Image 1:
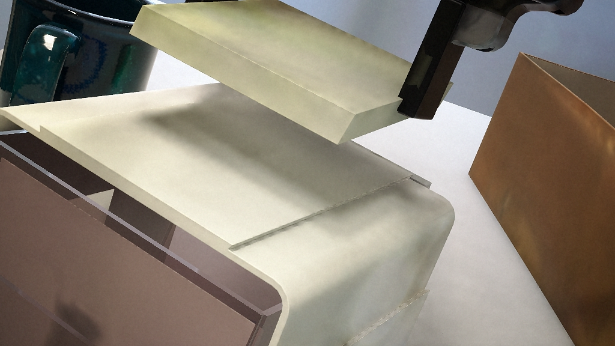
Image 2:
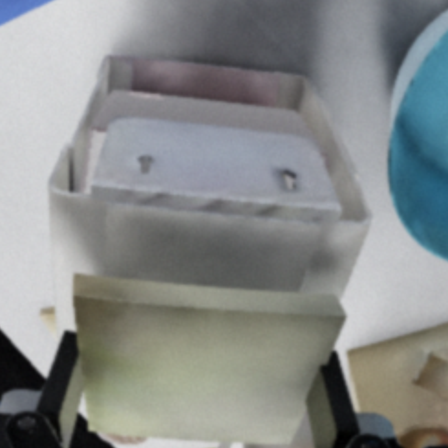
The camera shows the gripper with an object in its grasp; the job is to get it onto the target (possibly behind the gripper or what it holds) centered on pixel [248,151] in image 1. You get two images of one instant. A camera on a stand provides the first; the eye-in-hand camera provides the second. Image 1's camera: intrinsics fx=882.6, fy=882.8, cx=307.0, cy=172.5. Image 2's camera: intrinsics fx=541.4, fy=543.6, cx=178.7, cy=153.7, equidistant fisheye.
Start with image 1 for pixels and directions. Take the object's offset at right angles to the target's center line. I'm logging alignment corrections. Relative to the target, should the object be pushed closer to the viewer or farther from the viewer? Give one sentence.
It should be pushed closer to the viewer.

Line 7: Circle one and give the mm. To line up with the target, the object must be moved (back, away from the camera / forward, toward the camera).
Forward, toward the camera, 12 mm

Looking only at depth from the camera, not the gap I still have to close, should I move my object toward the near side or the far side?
Toward the near side.

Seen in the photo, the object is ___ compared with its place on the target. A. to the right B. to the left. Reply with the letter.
A
